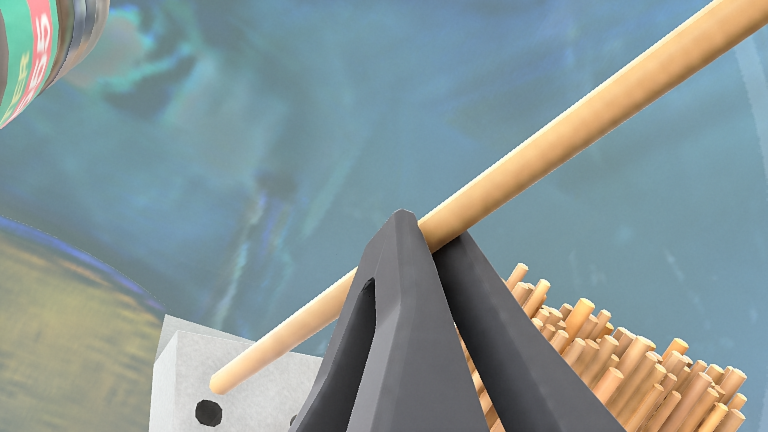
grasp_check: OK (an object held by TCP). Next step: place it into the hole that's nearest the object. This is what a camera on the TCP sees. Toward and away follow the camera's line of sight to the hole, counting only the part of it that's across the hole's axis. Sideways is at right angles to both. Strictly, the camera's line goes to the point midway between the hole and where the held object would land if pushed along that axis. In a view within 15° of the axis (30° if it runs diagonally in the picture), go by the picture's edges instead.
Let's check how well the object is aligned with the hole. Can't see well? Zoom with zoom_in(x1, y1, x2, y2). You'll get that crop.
zoom_in(140, 282, 290, 432)
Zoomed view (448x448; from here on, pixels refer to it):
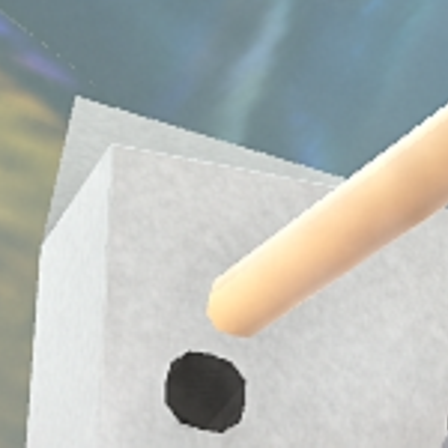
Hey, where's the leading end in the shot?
(237,305)
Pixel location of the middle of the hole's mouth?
(205,391)
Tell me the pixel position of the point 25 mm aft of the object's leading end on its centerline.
(311,253)
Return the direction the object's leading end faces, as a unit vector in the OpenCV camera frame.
[-0.46, 0.38, 0.80]
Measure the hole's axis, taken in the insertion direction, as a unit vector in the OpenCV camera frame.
[-0.51, 0.61, 0.61]
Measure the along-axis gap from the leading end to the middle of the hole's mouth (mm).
17 mm
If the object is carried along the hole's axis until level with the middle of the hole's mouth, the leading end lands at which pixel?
(182,374)
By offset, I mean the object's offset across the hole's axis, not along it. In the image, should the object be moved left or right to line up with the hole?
Right
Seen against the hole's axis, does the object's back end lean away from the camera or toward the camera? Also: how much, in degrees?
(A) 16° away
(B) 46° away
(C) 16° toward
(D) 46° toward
C
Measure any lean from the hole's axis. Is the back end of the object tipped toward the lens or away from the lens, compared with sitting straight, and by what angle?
Toward the lens, 16°
